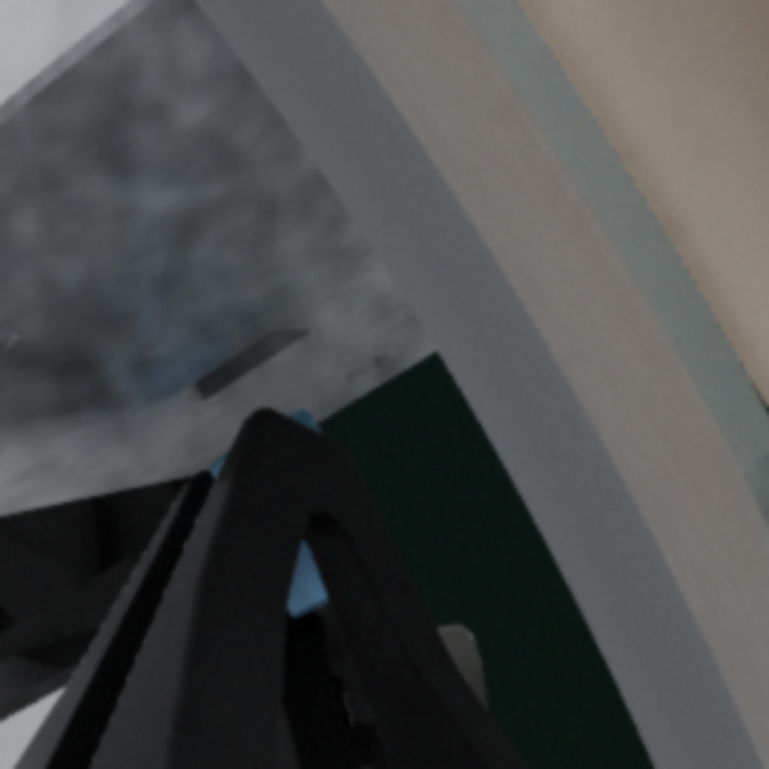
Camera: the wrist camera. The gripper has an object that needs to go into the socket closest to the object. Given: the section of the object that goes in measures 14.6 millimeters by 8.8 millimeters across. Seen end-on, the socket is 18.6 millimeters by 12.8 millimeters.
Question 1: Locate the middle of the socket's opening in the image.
[238, 366]

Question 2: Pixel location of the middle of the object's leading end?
[253, 435]

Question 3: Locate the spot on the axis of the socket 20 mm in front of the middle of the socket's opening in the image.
[311, 499]

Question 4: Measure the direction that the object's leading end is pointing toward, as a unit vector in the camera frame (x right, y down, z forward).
[-0.48, -0.87, 0.08]

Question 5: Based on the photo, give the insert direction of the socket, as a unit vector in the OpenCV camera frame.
[-0.48, -0.88, 0.06]

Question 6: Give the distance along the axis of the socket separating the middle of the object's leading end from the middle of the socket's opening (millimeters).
9.0 mm

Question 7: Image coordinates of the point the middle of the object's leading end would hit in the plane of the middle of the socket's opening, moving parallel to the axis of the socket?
[221, 377]

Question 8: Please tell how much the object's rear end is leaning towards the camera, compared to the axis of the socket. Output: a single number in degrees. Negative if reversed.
1.0

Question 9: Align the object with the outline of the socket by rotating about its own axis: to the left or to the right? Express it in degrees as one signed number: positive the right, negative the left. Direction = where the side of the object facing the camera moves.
27.4
